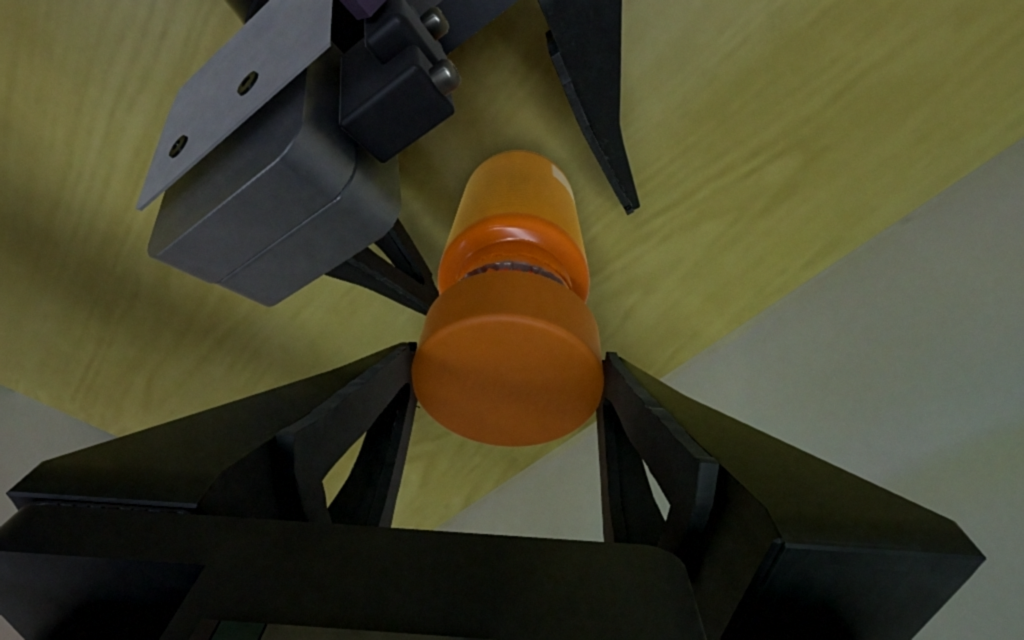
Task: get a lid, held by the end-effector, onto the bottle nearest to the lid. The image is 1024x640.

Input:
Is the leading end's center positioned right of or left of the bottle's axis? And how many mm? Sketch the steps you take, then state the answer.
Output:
Leading end at [510, 342], bottle at [510, 321]
Gap along the axis ≈ 10.5 mm
Pushed straight on, it lands at [511, 321]
Its miss has a component of 1.3 px right
Scale that way ≈ 3.27 px/mm
Offset = 1.3 / 3.27 = 0.4 mm
Answer: 0.4 mm right
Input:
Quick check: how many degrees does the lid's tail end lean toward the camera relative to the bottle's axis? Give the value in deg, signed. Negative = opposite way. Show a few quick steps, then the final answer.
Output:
Leading end at [510, 342]
10 mm back along its center line: [508, 367]
If it were straight, that would be at [509, 365]
The difference has a component of 2.3 px away from the camera
At about 2.81 px/mm, that's 2.3 / 2.81 = 0.8 mm
Its tail end leans asin(0.8 / 10) = 5° that way, so its leading end points toward the camera
Answer: -5
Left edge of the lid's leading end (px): [423, 336]
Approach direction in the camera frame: [0.03, -0.57, 0.82]
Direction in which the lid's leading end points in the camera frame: [0.06, -0.64, 0.77]
